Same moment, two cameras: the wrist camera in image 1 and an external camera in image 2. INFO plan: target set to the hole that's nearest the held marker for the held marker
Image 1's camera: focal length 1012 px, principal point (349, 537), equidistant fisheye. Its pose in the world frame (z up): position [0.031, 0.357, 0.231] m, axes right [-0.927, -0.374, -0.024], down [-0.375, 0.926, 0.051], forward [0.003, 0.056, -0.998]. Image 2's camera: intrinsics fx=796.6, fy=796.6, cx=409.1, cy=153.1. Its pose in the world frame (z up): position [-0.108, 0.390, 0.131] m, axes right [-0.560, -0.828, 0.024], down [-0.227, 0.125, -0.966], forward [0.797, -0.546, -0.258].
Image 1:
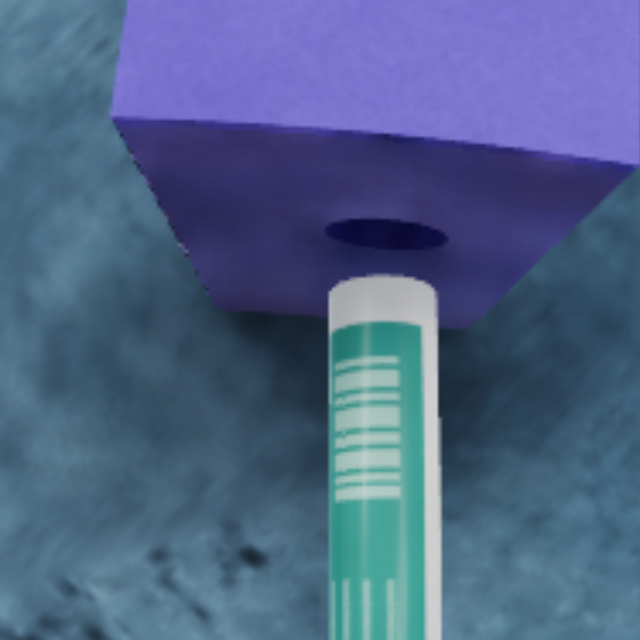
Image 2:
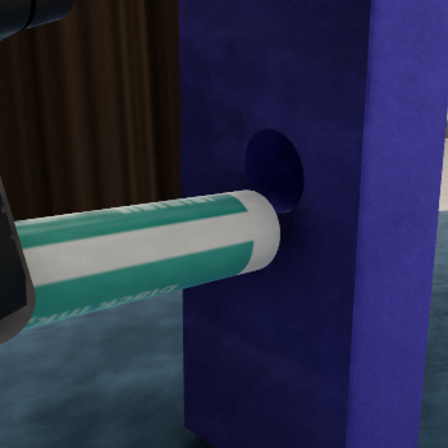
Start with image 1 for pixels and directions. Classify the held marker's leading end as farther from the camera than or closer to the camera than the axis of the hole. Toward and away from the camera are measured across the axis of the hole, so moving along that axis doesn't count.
farther
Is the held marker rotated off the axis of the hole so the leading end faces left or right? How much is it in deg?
5° left
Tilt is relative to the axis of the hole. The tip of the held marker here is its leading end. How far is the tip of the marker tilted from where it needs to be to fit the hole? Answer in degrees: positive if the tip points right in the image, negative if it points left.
-5°
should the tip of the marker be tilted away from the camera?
no
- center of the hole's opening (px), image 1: (386, 235)
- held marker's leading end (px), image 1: (382, 292)
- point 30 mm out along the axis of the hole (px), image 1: (370, 434)
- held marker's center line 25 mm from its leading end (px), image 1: (383, 446)
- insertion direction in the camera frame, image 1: [0.08, -1.00, -0.05]
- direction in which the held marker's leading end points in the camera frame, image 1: [0.00, -1.00, 0.10]
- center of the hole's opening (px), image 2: (273, 171)
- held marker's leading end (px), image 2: (251, 229)
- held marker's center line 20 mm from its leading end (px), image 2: (176, 244)
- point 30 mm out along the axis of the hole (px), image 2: (152, 204)
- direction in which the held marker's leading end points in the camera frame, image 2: [0.54, -0.06, 0.84]
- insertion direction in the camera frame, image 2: [0.62, -0.19, 0.76]
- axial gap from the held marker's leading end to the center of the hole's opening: 7 mm
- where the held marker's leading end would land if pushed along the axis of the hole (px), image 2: (274, 221)
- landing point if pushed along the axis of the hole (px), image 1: (385, 252)
